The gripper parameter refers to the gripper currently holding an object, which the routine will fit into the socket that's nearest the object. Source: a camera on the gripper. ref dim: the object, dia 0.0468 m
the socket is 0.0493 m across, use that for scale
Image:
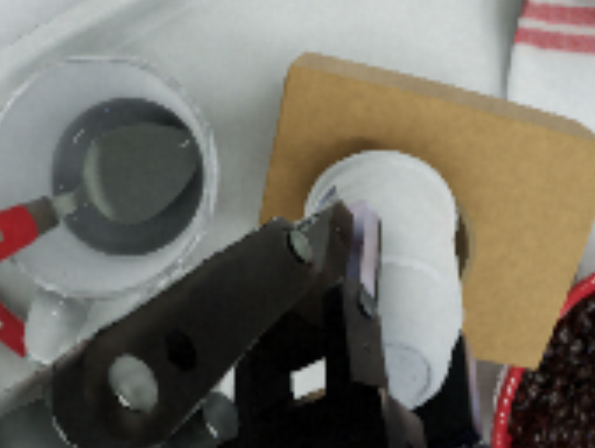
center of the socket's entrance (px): (394, 250)
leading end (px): (380, 219)
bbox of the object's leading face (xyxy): [305, 149, 455, 281]
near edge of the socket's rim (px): (390, 178)
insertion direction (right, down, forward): [0.02, -0.38, 0.93]
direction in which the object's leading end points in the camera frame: [0.01, -0.51, 0.86]

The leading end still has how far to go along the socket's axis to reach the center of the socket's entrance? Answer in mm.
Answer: Unclear from this far: roughly 3 to 26 mm. A closer look would settle it.
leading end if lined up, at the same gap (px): (394, 260)
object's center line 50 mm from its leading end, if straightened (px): (382, 290)
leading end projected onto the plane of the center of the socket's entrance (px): (380, 210)

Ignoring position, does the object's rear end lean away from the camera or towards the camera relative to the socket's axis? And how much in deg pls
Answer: away, 9°

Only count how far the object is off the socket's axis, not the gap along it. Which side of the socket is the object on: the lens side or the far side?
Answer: the lens side

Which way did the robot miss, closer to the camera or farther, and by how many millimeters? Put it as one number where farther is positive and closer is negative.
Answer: -14.1 mm
